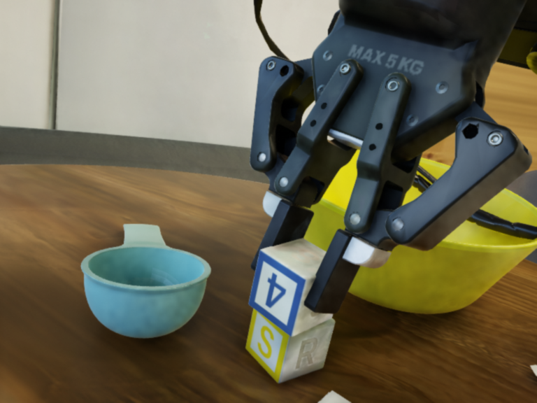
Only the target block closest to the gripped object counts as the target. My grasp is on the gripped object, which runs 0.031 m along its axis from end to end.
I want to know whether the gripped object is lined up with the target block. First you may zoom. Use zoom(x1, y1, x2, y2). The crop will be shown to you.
zoom(170, 210, 340, 380)
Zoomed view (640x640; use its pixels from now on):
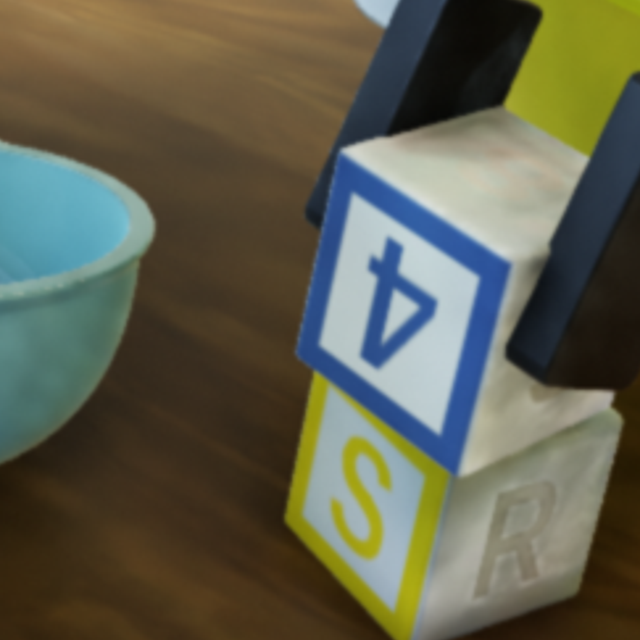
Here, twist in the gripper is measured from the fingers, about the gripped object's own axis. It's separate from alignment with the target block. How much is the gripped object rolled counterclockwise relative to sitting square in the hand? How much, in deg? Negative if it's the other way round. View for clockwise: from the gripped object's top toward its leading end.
1
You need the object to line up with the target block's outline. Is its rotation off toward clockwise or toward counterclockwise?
It's off toward counterclockwise.
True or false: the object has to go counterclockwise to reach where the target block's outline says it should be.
False.
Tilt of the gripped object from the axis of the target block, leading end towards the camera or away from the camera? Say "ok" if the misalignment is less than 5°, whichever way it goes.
ok
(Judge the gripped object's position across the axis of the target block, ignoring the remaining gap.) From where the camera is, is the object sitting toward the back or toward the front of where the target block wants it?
front
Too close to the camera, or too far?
Too close.
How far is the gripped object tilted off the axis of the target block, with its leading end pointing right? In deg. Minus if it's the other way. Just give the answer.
-1
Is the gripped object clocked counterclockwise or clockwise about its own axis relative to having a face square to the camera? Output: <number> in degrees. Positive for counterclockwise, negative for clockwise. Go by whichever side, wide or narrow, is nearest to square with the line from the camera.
-36
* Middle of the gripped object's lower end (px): (452, 383)
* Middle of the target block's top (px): (471, 378)
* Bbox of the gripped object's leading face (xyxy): [288, 297, 614, 484]
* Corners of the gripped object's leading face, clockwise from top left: (288, 357), (448, 297), (614, 409), (457, 484)
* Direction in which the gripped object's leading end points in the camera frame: [-0.18, 0.91, 0.36]
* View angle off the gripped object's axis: 58°
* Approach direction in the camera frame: [-0.17, 0.91, 0.36]
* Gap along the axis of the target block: 2.8 mm
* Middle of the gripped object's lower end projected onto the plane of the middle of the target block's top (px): (448, 402)
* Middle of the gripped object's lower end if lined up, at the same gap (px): (475, 360)
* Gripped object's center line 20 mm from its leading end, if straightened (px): (483, 248)
